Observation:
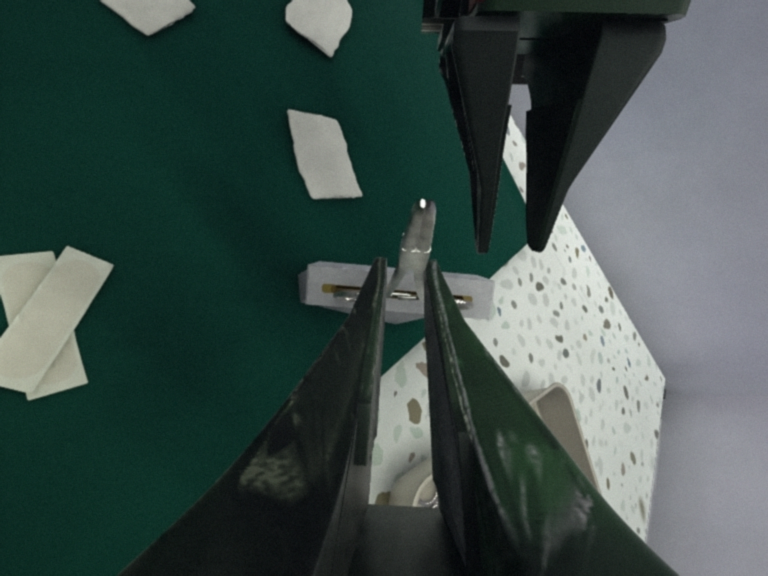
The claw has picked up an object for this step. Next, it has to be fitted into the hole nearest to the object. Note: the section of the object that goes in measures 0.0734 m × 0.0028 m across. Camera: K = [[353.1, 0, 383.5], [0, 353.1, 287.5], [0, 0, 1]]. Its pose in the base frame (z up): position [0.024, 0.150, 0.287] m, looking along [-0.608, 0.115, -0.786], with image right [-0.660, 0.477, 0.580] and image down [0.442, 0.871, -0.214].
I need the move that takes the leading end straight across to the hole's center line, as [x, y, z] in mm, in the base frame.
[-0.1, -5.8, 0.1]
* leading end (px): [402, 304]
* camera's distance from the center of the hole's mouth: 19.9 cm
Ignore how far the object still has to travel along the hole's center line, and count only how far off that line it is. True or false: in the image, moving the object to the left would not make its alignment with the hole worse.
True
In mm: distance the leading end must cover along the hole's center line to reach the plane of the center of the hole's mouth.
Hard to tell when looking along the axis: roughly 0 to 14 mm. A look from the side would settle it.
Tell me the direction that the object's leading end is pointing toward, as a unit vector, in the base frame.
[-0.54, 0.27, -0.80]
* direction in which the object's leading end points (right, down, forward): [0.02, 0.16, 0.99]
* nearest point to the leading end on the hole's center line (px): [397, 294]
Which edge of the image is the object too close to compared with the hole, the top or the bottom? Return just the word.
bottom
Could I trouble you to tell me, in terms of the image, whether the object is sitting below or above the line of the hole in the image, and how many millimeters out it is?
Below, 5.2 mm
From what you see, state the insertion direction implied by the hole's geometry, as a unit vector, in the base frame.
[-0.65, 0.00, -0.76]
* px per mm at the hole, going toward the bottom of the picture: 1.8
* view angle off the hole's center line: 9°
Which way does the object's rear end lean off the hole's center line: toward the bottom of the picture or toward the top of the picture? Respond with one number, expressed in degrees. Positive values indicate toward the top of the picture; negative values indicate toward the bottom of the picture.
16
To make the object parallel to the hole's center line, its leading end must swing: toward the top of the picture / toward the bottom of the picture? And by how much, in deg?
16° up
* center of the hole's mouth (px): [397, 294]
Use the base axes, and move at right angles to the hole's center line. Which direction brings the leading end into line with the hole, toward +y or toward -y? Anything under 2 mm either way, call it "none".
-y
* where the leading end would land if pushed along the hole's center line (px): [402, 303]
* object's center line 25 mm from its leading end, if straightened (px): [405, 312]
